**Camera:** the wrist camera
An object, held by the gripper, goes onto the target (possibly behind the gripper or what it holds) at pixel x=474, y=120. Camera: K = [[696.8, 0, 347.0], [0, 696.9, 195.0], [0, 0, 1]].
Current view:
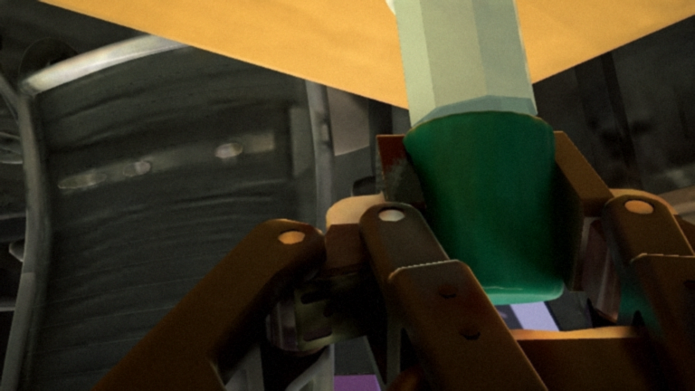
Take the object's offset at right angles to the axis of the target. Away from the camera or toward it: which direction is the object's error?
Away from the camera.
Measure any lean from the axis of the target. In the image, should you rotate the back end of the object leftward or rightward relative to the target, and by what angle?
Rightward, 6°
